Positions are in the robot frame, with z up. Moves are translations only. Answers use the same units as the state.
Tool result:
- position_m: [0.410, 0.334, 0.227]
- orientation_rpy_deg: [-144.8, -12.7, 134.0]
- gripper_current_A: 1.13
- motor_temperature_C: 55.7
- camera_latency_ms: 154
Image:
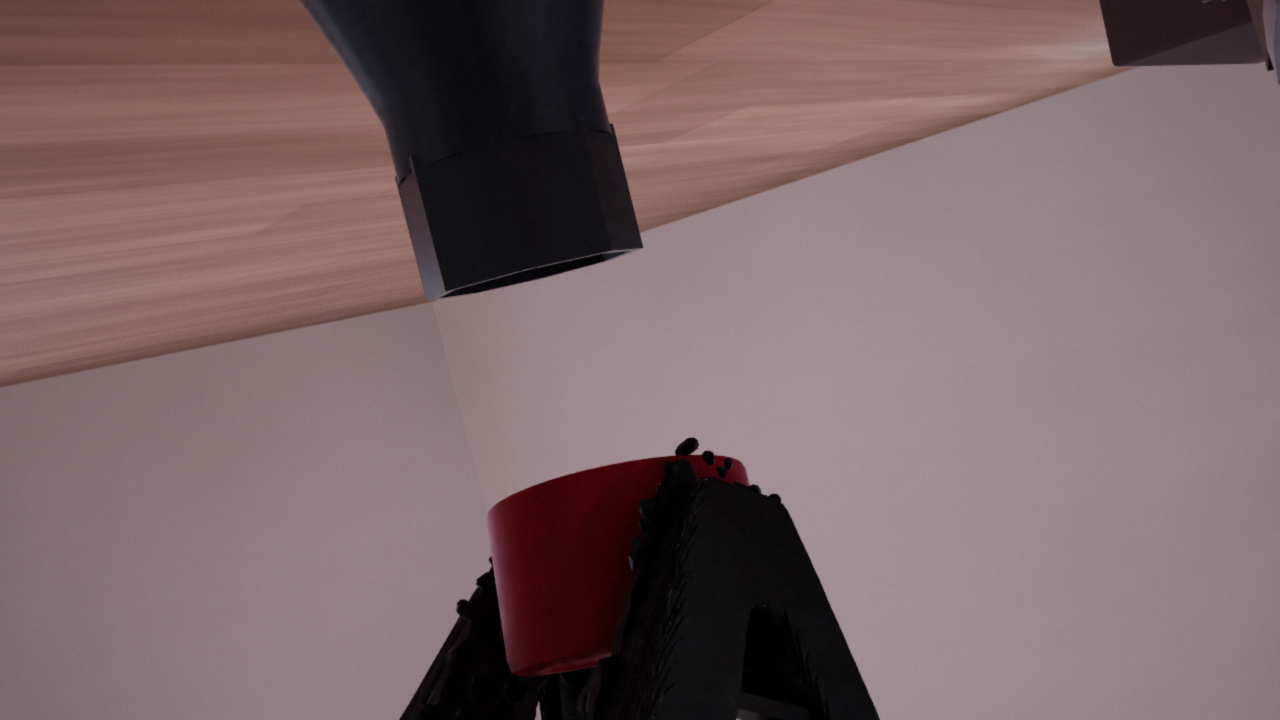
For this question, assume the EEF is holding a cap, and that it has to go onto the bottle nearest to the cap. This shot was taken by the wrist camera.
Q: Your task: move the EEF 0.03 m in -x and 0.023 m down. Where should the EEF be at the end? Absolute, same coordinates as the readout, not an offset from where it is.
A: [0.380, 0.334, 0.204]
